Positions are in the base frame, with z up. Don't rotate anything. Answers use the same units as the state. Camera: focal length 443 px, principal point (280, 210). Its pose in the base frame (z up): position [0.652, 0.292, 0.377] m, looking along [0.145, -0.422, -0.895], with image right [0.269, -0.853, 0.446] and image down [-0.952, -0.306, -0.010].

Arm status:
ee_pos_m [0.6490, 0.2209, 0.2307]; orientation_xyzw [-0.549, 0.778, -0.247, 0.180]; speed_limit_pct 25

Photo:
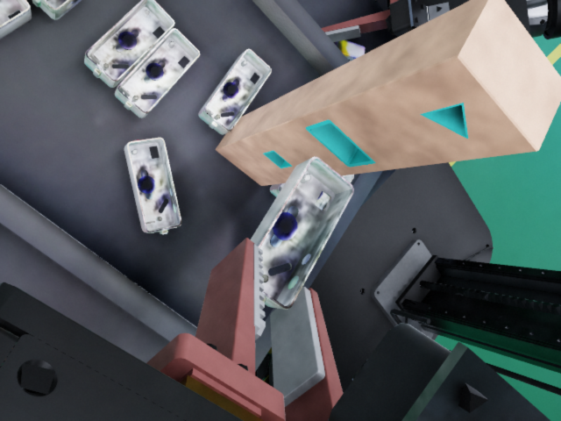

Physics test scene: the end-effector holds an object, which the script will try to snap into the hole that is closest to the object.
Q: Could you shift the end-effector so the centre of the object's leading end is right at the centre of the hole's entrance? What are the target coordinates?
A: [0.6672, 0.2110, 0.2171]

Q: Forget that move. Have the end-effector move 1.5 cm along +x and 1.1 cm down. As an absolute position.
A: [0.6640, 0.2209, 0.2197]
